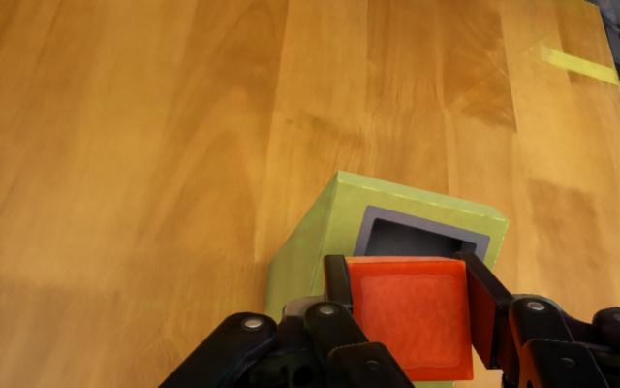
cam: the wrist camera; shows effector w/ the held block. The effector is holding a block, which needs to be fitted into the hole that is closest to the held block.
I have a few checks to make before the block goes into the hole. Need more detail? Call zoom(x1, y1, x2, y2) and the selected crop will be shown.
zoom(260, 80, 550, 370)
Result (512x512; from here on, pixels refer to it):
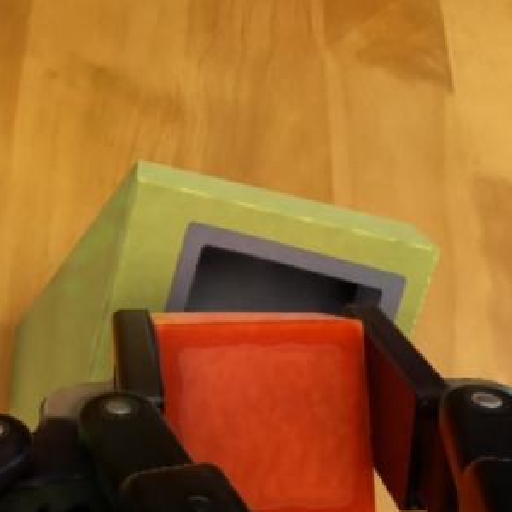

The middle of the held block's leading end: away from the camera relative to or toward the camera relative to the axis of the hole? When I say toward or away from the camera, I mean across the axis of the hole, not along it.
away

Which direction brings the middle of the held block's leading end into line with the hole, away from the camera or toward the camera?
toward

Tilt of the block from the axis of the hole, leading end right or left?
left

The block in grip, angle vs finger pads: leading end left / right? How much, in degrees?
0 degrees

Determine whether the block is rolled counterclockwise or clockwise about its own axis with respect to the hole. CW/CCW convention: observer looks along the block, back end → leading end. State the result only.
counterclockwise

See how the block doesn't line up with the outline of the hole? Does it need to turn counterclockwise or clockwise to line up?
clockwise

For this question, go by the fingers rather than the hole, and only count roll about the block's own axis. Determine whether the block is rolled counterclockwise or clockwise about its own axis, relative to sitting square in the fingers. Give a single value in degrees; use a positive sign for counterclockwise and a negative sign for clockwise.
1

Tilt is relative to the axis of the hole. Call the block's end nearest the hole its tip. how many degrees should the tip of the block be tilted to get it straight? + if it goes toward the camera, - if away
+16°

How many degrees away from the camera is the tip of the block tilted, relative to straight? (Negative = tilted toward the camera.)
16°

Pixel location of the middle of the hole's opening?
(268, 352)

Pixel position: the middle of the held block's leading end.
(234, 402)

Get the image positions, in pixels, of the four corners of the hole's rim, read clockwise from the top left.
(202, 243), (386, 287), (331, 455), (156, 413)

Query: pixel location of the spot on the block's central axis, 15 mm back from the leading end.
(249, 413)

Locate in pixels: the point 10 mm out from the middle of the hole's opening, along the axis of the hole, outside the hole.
(274, 370)

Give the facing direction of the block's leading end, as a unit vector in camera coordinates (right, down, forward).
[-0.02, 0.09, 1.00]

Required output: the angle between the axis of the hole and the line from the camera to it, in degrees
24

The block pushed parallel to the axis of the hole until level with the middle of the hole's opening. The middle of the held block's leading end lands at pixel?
(227, 369)

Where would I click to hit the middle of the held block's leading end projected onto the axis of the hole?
(279, 383)
